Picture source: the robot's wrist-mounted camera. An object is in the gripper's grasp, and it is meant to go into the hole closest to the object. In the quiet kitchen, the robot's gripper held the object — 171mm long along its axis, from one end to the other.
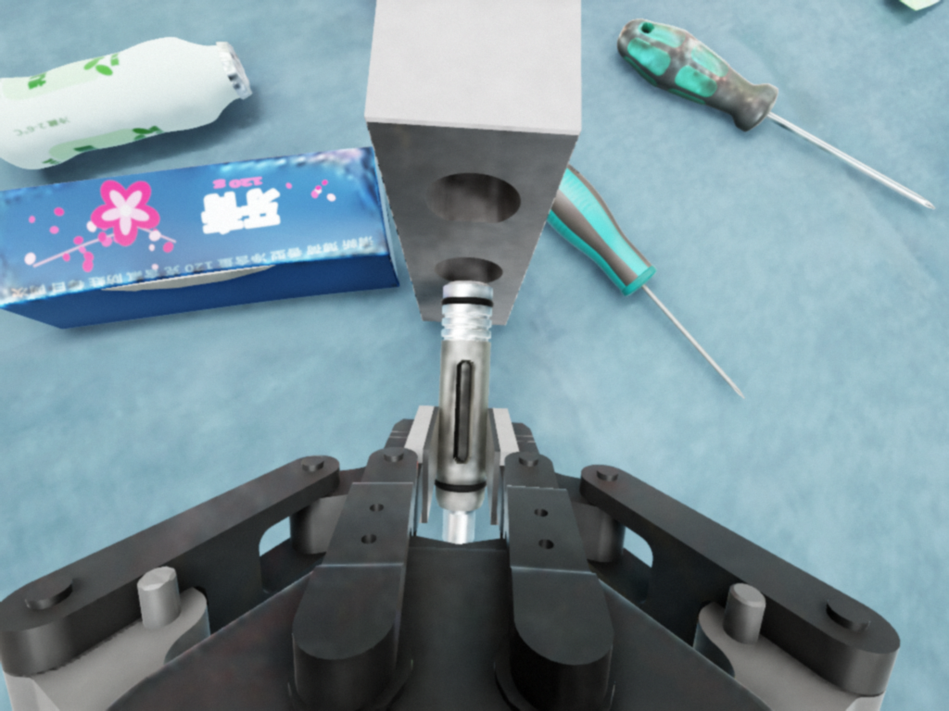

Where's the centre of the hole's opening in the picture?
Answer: x=468, y=271
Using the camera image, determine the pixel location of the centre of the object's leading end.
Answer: x=468, y=284
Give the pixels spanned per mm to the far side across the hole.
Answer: 1.1
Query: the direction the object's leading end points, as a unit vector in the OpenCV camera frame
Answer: [0.04, -1.00, 0.02]
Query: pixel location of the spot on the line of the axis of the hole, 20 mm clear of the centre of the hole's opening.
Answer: x=465, y=327
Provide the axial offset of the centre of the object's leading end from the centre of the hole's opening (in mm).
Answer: 3.0
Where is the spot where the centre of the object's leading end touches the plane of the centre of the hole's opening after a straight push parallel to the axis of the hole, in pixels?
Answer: x=468, y=275
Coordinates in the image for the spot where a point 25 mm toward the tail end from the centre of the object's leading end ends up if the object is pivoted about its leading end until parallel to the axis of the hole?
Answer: x=464, y=353
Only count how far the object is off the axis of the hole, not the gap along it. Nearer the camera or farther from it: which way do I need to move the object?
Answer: Nearer the camera.
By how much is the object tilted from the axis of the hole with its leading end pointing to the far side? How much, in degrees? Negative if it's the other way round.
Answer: -11
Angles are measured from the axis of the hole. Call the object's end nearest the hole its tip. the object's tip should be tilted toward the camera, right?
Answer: no
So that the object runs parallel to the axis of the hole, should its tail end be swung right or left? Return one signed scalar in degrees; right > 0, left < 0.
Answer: -1
